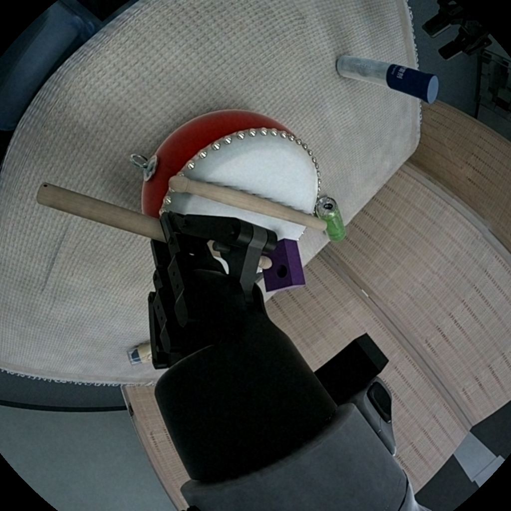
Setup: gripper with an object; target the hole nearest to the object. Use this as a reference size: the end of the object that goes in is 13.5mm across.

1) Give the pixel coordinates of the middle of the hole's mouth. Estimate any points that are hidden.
(281, 271)

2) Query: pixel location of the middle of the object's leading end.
(270, 264)

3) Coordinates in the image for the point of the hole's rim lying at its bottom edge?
(281, 277)

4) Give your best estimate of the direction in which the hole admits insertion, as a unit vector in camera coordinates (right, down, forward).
[0.72, 0.06, 0.69]

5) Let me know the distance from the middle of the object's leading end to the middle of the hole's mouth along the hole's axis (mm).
19.2 mm

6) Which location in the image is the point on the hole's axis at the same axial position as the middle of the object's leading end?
(270, 271)

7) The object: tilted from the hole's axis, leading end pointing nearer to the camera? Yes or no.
yes

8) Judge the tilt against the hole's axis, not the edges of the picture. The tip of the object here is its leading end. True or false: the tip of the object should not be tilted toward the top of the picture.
False

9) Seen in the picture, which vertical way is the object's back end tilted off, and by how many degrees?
Up, 10.7°
